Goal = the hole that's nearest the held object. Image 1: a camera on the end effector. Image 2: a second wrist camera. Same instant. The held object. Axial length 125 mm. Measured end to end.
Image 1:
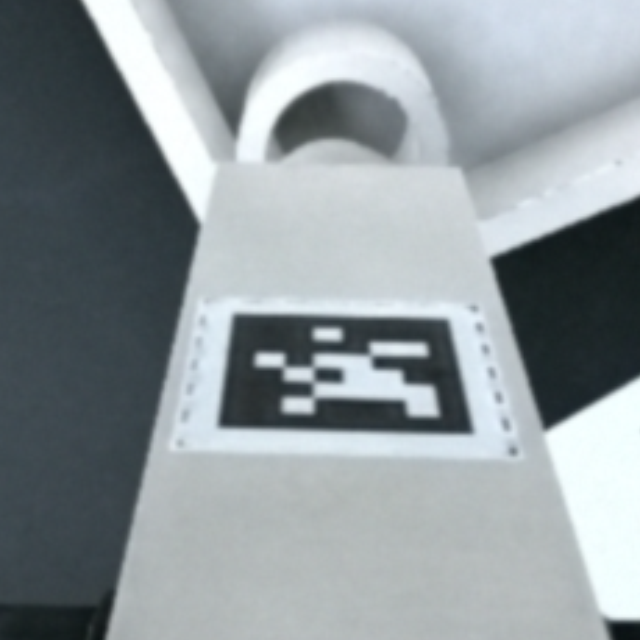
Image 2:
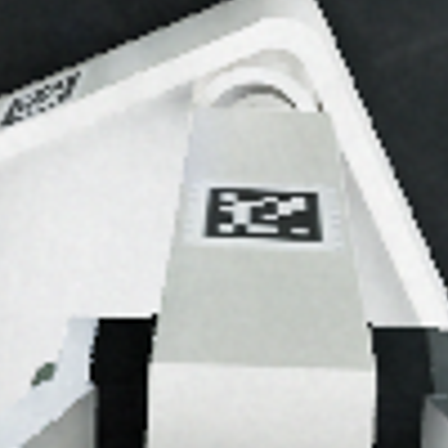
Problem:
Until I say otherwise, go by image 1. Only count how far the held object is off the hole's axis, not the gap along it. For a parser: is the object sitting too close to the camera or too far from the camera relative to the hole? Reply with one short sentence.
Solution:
It is too far from the camera.
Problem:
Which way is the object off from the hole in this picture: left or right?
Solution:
left
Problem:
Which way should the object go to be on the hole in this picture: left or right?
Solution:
right
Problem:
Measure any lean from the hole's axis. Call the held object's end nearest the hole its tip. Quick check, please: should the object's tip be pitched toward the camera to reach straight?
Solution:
No
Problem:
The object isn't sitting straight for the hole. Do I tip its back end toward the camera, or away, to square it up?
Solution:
Toward
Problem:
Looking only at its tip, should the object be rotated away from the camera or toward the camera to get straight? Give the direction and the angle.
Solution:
Away from the camera, 2°
